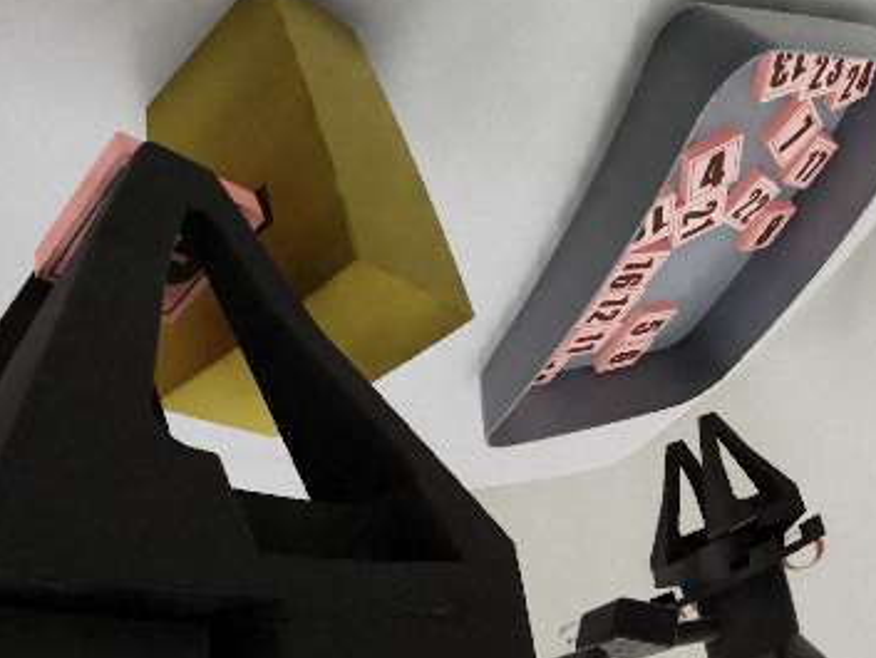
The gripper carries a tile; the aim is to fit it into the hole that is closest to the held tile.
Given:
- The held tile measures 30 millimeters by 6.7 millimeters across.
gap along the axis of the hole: 7 mm
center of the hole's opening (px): [216, 249]
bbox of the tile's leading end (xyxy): [165, 194, 267, 324]
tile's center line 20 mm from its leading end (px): [123, 226]
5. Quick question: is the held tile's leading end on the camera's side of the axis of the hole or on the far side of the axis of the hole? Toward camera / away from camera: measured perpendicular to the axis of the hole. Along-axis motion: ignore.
camera's side
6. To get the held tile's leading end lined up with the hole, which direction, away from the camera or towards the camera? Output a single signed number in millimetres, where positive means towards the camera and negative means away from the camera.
-12
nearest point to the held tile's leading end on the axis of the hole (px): [189, 237]
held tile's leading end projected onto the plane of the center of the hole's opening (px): [241, 274]
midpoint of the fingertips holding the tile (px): [125, 213]
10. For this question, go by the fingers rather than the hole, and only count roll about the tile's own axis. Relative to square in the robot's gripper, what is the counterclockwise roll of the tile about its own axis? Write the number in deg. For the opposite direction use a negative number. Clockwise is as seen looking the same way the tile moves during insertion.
11
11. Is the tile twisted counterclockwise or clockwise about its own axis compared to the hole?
counterclockwise
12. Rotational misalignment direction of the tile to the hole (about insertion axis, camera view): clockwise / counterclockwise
counterclockwise
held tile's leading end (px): [213, 262]
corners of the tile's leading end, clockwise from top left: [256, 194], [267, 217], [171, 324], [165, 300]
